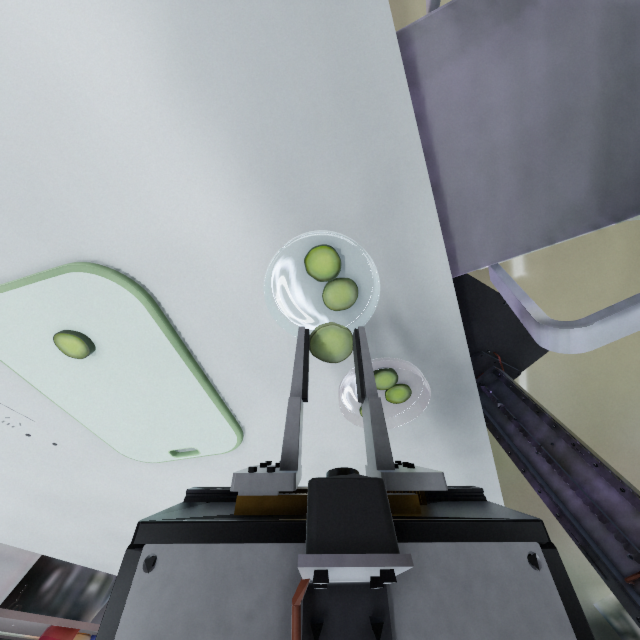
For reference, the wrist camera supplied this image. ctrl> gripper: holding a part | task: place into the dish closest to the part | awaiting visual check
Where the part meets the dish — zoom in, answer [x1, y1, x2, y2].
[190, 220, 440, 470]
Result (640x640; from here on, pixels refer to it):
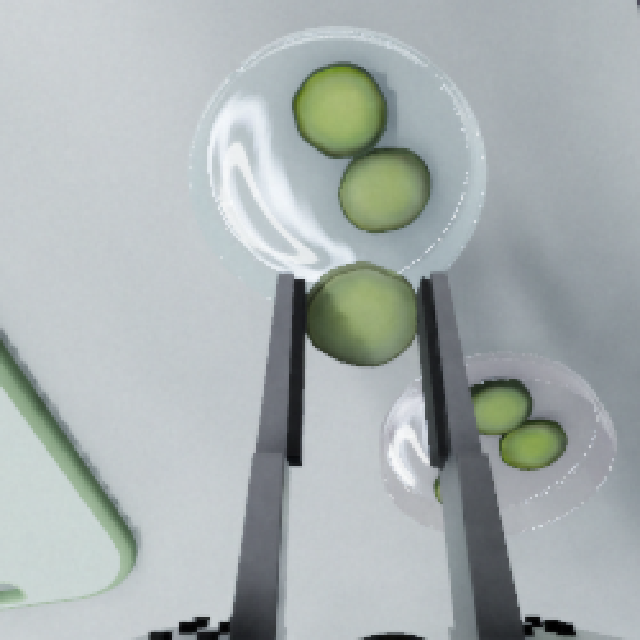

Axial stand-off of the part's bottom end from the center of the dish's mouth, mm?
37 mm

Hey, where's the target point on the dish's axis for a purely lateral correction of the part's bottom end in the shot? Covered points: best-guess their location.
(337, 244)

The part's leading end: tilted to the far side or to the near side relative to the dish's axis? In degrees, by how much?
10° to the far side

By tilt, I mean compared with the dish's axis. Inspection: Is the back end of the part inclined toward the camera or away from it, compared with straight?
The back end is inclined 10° toward the camera.

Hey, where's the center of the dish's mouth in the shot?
(337, 193)

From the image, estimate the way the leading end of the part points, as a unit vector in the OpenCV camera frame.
[-0.01, -0.31, 0.95]

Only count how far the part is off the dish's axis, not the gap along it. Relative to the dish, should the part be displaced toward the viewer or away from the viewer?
Toward the viewer

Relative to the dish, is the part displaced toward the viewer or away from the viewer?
Away from the viewer

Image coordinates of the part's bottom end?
(359, 310)

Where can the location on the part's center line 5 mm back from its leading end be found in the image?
(360, 317)

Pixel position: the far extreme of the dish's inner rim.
(342, 311)

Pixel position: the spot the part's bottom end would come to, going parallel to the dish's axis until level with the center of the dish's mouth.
(355, 249)

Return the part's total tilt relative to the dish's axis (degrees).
10
